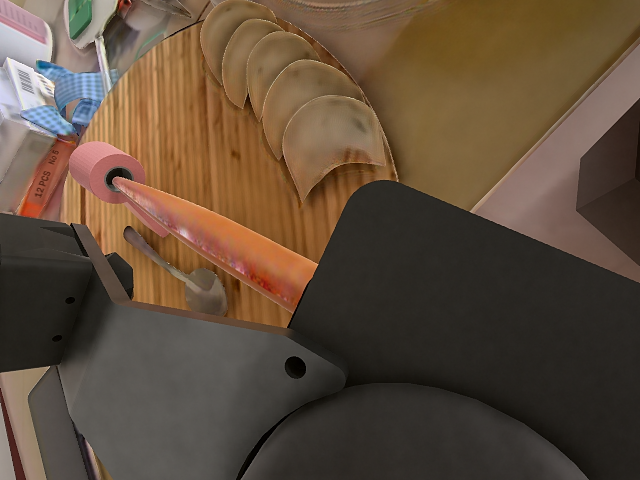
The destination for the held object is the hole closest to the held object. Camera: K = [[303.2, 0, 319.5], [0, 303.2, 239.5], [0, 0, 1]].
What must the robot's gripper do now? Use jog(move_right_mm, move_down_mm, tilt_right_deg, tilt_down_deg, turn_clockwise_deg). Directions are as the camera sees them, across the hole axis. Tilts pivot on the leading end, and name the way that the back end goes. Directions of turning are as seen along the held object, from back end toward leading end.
jog(3.2, 2.3, -6, -7, 0)
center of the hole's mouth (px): [119, 179]
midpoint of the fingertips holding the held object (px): [404, 338]
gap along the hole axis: 3.1 mm
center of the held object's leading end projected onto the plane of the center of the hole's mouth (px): [112, 178]
